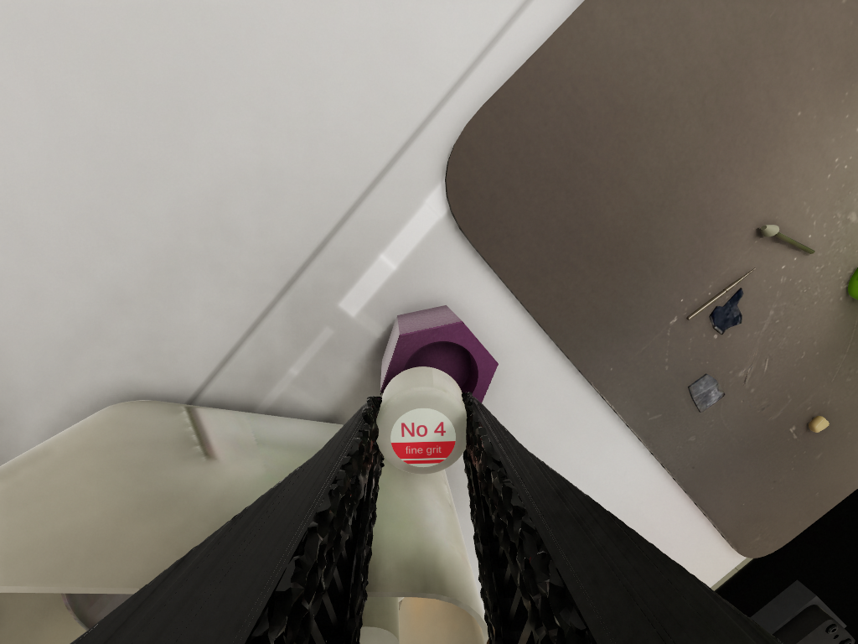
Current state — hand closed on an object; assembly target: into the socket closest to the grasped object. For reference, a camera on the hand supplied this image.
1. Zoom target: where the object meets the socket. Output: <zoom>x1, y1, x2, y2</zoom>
<zoom>340, 290, 580, 530</zoom>
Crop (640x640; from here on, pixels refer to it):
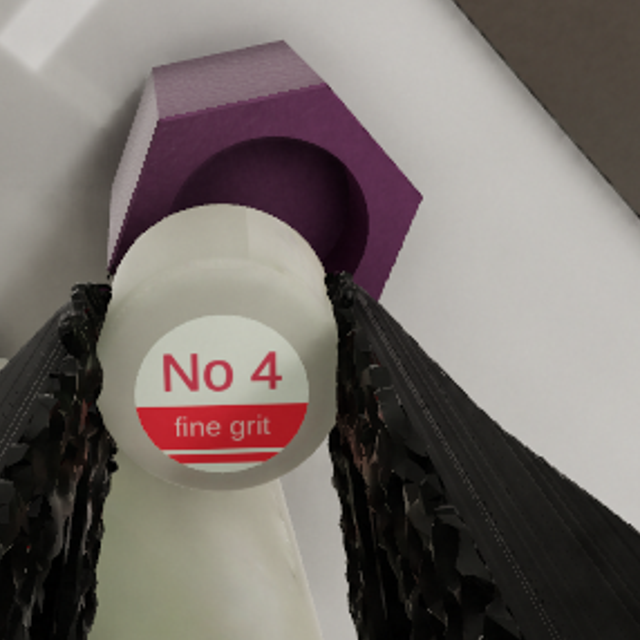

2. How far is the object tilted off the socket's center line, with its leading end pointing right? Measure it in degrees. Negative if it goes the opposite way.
+6

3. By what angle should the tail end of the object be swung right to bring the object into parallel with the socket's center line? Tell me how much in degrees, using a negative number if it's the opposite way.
+6

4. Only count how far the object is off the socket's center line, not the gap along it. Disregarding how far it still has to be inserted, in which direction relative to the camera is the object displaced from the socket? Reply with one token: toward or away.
away

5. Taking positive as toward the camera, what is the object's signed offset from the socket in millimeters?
-0.9 mm

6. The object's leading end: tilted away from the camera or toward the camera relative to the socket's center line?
Away

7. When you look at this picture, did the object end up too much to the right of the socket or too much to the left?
left
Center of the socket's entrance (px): (268, 234)
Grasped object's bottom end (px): (220, 308)
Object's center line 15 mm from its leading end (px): (220, 370)
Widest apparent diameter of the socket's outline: 207 px
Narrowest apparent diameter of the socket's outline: 185 px
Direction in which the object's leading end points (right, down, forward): [-0.02, -0.19, 0.98]
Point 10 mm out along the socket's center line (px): (281, 265)
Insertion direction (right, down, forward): [-0.14, -0.26, 0.96]
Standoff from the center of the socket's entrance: 14.1 mm
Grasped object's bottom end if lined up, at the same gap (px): (287, 280)
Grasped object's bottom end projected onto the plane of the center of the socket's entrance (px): (210, 259)
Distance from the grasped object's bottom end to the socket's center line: 9.9 mm
